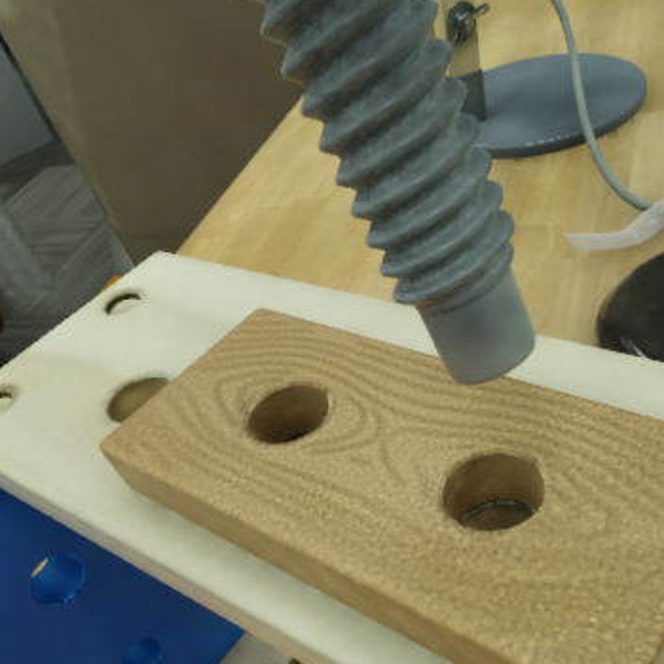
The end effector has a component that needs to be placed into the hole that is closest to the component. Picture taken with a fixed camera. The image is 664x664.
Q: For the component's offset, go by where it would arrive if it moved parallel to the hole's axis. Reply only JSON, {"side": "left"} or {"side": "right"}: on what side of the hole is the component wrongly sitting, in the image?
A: {"side": "right"}

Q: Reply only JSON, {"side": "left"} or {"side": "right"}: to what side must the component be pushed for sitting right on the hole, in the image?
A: {"side": "left"}

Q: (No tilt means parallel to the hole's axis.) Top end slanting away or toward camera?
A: away

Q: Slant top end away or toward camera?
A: toward

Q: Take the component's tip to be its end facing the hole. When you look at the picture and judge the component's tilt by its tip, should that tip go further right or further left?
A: The tip should go further left.

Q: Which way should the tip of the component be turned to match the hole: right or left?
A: Left

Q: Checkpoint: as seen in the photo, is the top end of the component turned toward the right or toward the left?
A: left

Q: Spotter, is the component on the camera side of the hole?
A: Yes
